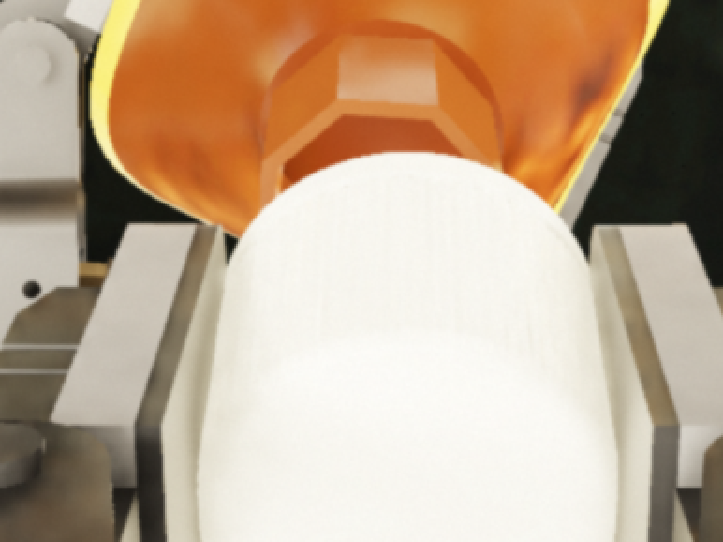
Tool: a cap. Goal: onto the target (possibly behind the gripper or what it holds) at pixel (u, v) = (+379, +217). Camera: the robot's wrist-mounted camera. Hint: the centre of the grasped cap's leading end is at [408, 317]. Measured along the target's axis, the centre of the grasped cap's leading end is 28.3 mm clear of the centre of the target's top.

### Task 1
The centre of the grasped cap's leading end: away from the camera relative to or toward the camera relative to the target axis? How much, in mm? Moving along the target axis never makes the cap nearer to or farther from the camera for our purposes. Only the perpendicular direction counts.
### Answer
Toward, 2 mm

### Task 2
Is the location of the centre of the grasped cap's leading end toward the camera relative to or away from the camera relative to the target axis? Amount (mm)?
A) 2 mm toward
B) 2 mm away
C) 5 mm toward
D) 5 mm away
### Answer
A

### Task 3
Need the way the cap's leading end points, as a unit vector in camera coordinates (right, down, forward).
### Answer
[-0.02, -0.50, 0.87]

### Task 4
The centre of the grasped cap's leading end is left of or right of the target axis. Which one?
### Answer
Right

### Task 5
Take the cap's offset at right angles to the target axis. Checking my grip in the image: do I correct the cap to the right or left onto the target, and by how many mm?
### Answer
Left, 2 mm

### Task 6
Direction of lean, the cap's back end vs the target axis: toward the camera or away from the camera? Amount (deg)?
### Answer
Away, 9 deg

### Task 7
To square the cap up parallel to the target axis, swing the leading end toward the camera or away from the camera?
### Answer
Away

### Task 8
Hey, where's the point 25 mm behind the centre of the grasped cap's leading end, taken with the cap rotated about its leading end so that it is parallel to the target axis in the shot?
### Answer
[412, 465]

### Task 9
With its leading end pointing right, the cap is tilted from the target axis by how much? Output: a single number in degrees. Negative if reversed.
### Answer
0

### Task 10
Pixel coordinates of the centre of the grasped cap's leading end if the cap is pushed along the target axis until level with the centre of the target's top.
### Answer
[404, 193]
